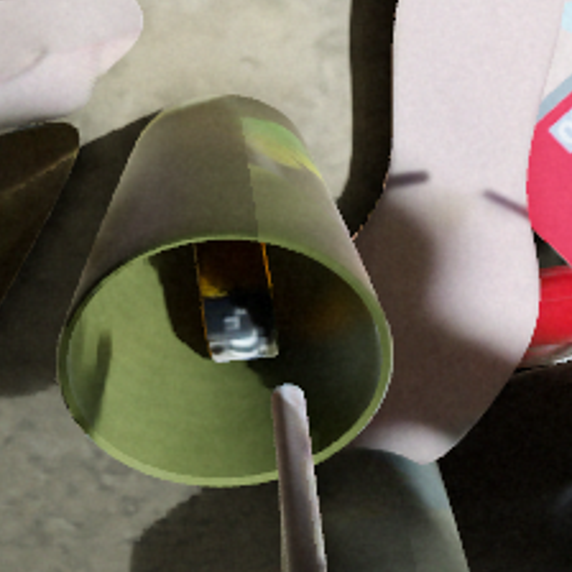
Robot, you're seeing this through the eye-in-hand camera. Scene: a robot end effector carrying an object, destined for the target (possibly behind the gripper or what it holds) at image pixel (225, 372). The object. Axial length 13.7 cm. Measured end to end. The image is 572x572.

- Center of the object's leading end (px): (286, 393)
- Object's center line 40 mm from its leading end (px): (303, 540)
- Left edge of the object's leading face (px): (270, 394)
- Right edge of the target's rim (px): (385, 365)
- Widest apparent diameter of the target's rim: 319 px
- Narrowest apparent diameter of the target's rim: 242 px
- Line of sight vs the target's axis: 36°
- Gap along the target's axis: 29 mm
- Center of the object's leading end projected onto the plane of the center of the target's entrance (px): (278, 317)
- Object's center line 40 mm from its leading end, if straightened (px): (301, 538)
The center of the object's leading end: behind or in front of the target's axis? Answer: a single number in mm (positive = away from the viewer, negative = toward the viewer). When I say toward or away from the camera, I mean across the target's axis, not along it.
-14
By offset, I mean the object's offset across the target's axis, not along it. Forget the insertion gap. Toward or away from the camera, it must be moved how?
Away from the camera
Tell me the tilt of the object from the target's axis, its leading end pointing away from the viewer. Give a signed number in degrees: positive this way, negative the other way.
-1
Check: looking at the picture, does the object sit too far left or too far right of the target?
Too far right
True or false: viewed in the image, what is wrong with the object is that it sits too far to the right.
True
